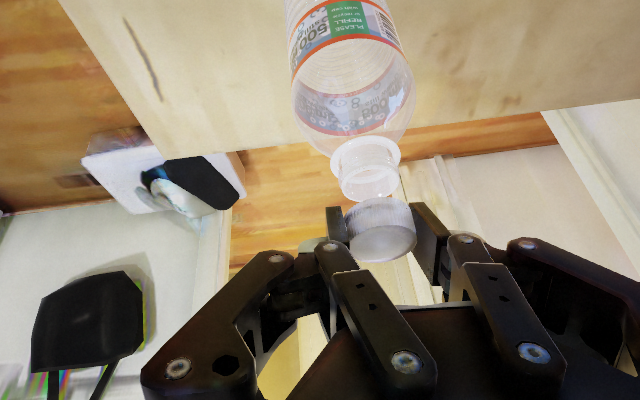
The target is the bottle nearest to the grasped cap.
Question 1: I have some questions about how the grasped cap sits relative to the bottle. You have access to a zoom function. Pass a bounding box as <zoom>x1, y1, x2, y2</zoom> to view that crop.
<zoom>320, 140, 440, 260</zoom>
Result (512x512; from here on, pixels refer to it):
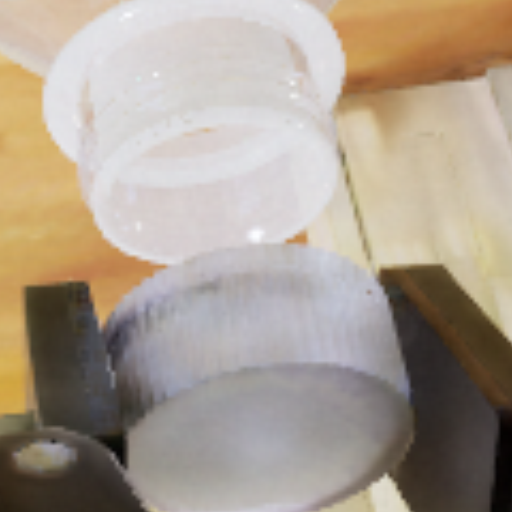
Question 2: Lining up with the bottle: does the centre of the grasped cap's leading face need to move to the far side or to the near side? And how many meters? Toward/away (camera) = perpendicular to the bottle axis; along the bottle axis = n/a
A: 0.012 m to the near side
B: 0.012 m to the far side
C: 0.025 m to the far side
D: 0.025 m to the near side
A
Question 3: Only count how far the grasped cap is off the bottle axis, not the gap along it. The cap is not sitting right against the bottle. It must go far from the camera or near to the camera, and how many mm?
Near to the camera, by 12 mm.
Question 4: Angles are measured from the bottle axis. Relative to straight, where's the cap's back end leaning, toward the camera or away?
It's leaning toward the camera.
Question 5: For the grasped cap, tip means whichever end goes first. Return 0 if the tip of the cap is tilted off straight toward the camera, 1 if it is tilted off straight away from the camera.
1
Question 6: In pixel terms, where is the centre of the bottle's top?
(215, 196)
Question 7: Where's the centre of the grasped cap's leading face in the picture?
(242, 333)
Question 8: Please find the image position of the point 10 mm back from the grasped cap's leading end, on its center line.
(258, 412)
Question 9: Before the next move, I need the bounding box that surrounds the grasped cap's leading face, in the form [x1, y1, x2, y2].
[97, 239, 388, 415]
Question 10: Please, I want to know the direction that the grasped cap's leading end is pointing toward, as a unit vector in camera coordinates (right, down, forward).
[-0.07, -0.77, 0.64]
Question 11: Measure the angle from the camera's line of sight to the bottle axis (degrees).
54°
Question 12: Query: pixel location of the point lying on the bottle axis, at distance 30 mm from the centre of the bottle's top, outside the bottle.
(268, 458)
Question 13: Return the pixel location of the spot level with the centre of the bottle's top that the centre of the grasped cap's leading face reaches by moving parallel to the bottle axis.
(227, 260)
